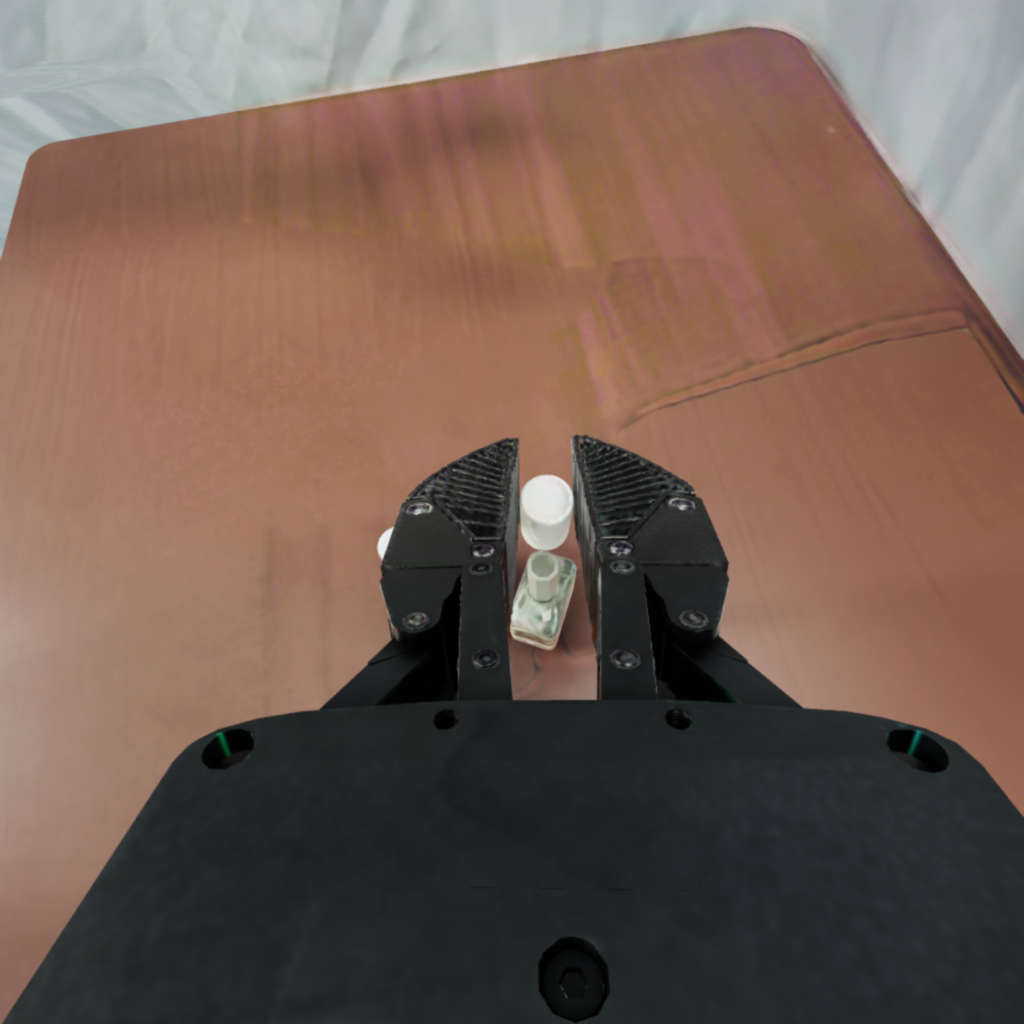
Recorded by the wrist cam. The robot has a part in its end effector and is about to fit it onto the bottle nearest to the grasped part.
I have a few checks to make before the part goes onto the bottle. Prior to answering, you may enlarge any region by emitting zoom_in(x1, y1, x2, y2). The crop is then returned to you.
zoom_in(460, 430, 640, 610)
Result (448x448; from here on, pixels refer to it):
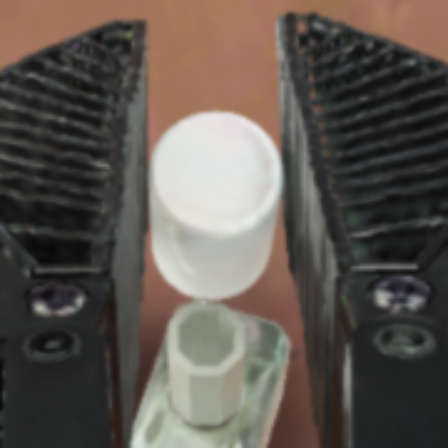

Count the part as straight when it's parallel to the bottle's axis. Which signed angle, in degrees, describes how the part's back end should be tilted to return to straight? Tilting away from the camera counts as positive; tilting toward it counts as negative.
+7.2°

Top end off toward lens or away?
toward

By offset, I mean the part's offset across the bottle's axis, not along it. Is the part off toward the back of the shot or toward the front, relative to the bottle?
Toward the back

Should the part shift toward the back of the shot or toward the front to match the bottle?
Toward the front

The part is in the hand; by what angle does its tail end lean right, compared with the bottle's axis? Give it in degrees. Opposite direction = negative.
0.9
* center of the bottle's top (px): (206, 338)
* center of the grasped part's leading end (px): (211, 242)
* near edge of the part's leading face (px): (210, 300)
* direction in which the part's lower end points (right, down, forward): [0.04, 0.30, 0.95]
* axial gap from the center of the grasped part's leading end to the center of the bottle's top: 23 mm
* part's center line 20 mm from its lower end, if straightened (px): (211, 178)
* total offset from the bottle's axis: 6 mm
